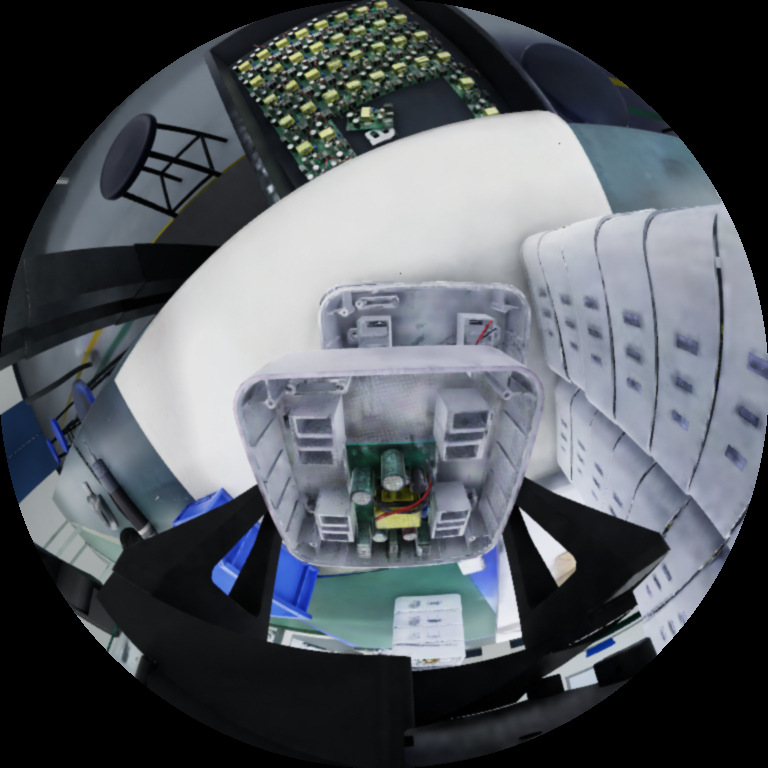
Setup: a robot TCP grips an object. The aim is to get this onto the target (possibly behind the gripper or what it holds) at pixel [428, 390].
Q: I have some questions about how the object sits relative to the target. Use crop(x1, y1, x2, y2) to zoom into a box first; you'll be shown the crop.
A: crop(130, 170, 540, 580)
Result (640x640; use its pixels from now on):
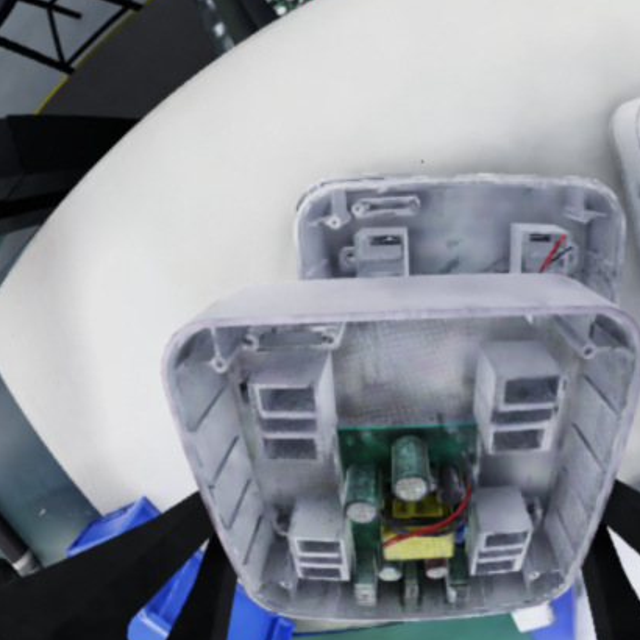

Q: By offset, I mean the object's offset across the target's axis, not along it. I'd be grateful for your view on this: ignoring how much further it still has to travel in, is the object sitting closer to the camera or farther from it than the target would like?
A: farther

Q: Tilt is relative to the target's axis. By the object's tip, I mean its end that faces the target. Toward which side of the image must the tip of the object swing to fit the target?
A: Right

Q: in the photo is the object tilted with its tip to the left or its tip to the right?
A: left

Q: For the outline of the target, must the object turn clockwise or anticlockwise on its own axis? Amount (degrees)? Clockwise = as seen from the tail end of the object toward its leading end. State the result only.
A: anticlockwise, 1°
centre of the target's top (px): (465, 343)
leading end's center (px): (406, 452)
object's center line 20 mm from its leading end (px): (409, 506)
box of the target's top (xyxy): [286, 179, 629, 469]
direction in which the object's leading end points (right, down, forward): [-0.01, -0.37, 0.93]
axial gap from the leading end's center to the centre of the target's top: 23.7 mm
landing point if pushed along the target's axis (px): (411, 404)
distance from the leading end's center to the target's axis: 26.2 mm
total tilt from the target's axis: 5°
